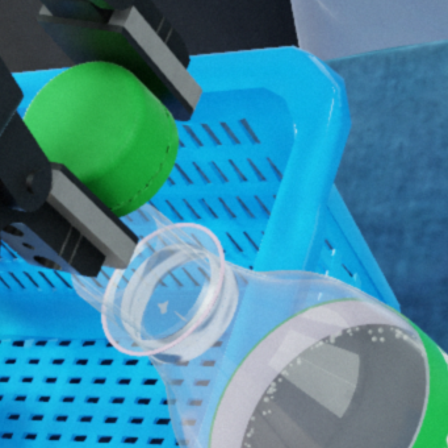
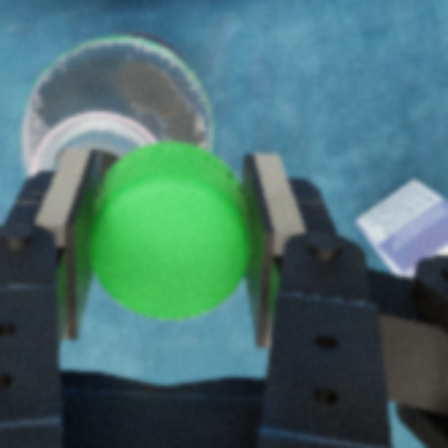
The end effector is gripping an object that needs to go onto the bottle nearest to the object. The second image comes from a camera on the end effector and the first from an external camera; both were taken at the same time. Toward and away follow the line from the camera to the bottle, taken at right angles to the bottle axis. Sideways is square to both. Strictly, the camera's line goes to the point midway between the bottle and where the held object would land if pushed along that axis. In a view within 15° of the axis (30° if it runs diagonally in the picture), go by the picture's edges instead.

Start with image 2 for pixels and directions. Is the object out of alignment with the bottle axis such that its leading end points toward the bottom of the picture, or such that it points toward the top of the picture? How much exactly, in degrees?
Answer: up, 11°

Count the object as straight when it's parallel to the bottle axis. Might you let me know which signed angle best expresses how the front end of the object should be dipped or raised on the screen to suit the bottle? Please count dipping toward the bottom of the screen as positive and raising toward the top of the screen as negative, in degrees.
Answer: +11°

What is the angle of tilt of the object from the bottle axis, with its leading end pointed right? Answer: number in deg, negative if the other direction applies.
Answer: 2
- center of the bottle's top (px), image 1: [117, 251]
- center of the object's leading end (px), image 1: [115, 157]
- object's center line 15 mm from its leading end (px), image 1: [82, 123]
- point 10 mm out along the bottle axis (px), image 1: [88, 228]
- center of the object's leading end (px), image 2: [170, 212]
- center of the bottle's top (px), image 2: [93, 198]
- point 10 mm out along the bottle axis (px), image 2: [88, 210]
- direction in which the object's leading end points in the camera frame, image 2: [0.06, -0.33, 0.94]
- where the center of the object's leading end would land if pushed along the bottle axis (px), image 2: [170, 198]
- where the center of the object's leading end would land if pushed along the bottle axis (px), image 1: [146, 184]
